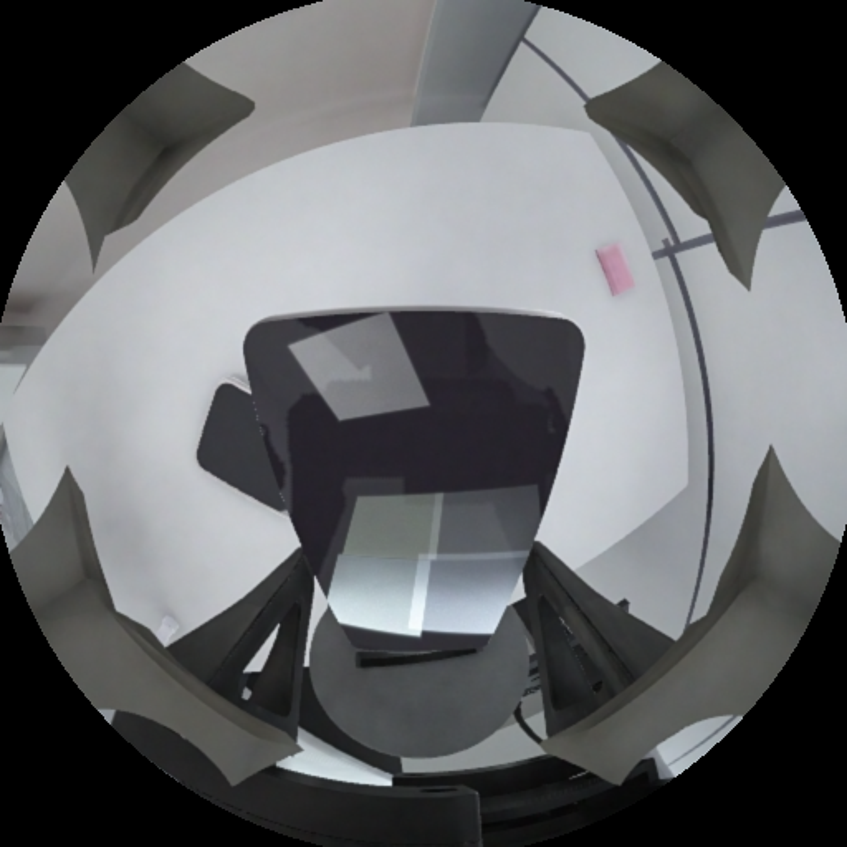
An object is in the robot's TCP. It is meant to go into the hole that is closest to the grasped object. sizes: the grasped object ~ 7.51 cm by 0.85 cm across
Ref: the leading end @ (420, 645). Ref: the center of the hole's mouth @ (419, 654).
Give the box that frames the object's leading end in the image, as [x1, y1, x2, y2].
[358, 635, 482, 649]
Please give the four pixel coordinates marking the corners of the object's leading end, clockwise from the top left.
(359, 636), (480, 635), (482, 648), (358, 649)
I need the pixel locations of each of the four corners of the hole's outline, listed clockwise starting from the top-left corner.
(354, 651), (479, 635), (484, 651), (355, 668)
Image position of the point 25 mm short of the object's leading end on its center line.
(419, 629)
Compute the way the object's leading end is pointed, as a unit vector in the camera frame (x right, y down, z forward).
[0.00, 0.88, 0.47]
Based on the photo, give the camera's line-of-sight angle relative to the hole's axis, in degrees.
14 deg
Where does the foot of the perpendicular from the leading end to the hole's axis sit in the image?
(419, 648)
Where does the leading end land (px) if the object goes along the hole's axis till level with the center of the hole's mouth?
(419, 651)
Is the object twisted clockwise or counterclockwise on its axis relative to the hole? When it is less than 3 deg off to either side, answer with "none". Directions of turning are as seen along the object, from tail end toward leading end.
clockwise
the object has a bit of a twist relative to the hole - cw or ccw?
cw
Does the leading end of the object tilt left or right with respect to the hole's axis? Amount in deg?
right, 1 deg
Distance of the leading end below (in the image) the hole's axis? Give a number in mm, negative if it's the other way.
-2.3
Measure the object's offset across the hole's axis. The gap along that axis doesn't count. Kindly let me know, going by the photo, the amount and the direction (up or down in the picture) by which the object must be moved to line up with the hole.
Down, 2.3 mm
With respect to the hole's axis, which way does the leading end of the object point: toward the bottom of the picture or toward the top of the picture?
down
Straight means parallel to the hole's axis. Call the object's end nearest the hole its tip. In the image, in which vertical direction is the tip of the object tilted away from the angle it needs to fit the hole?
Down
